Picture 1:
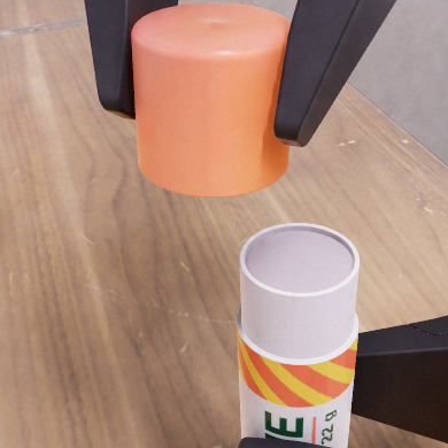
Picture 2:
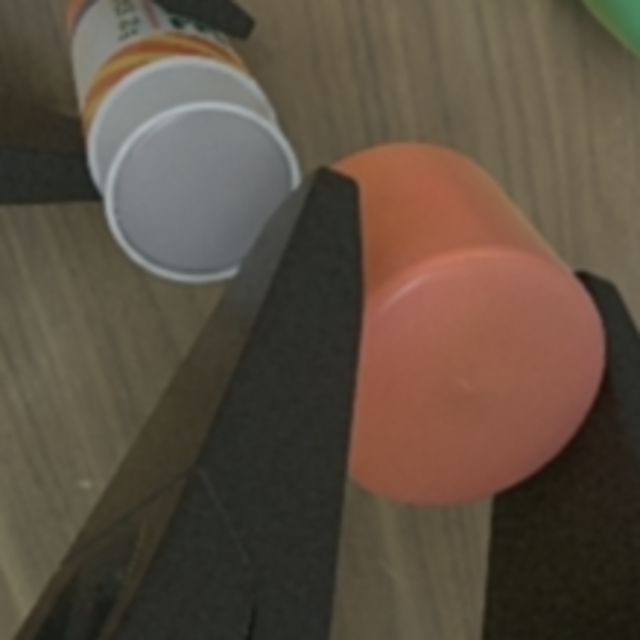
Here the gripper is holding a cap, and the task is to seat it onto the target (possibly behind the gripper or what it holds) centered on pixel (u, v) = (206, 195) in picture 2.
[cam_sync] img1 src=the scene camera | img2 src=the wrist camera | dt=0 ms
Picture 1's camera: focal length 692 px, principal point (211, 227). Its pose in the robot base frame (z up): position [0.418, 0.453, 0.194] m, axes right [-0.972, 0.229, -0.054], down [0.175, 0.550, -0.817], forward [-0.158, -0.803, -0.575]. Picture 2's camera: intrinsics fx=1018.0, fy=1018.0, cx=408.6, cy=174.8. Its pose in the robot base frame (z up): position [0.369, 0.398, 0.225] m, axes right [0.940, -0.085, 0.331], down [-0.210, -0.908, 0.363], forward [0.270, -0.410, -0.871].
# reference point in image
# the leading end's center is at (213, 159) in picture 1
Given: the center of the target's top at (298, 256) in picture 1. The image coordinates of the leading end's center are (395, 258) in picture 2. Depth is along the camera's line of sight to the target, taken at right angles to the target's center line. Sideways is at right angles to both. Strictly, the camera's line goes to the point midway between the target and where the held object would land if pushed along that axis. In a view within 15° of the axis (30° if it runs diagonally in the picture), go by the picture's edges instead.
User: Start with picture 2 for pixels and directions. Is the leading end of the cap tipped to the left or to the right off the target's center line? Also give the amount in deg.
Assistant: Right, 4 degrees

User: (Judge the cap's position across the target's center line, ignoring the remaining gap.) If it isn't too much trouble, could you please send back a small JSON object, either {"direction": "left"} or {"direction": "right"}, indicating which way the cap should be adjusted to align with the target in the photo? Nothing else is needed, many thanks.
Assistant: {"direction": "left"}

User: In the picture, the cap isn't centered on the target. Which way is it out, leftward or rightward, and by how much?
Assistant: Rightward, 15.4 mm
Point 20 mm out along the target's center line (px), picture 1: (300, 172)
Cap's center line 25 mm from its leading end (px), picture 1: (213, 22)
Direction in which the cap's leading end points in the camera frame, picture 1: [0.00, 0.84, 0.55]
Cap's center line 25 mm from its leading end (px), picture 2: (470, 390)
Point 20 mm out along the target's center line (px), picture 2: (235, 265)
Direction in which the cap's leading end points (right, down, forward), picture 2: [-0.28, -0.39, 0.88]
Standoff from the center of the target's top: 25.5 mm
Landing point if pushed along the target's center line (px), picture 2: (333, 174)
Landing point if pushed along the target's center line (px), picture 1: (219, 268)
